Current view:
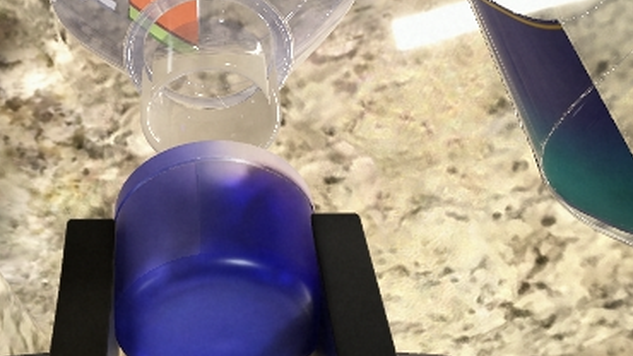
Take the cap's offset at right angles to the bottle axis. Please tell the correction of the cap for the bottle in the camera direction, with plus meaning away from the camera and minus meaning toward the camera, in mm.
+3 mm
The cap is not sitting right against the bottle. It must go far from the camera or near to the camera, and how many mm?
Far from the camera, by 3 mm.
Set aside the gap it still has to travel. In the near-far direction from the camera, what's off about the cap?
It's too near the camera.
